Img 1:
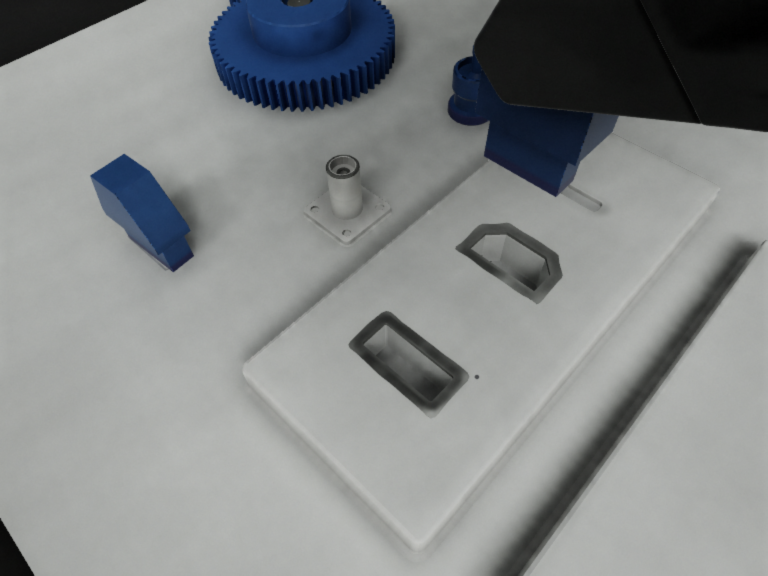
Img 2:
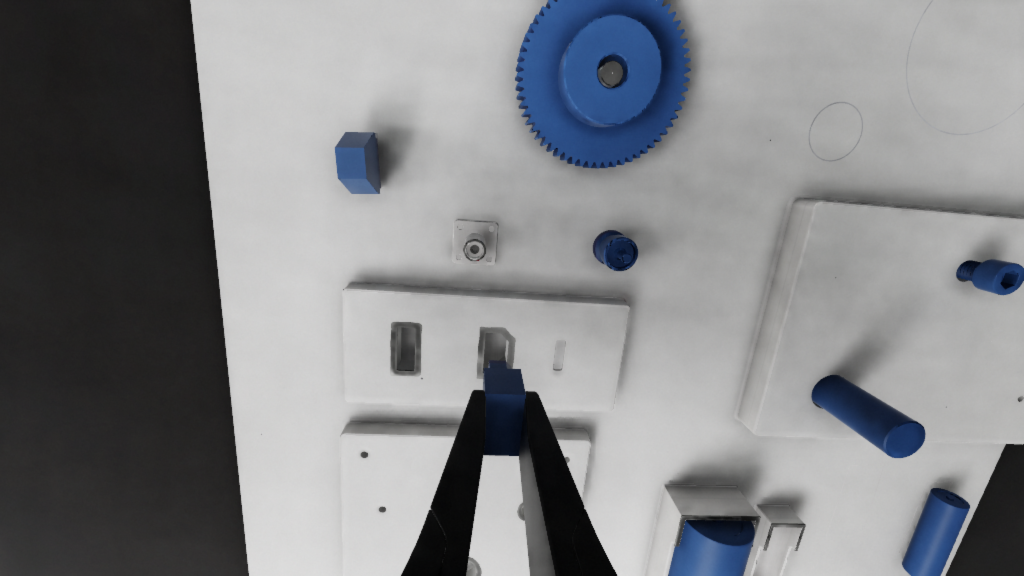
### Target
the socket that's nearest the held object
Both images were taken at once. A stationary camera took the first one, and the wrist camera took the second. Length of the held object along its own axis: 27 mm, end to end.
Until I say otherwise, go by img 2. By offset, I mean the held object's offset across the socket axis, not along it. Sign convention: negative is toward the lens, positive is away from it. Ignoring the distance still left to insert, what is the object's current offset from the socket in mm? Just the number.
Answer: -2
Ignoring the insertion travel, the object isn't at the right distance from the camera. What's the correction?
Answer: Move it farther from the camera.
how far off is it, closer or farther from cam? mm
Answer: closer, 2 mm
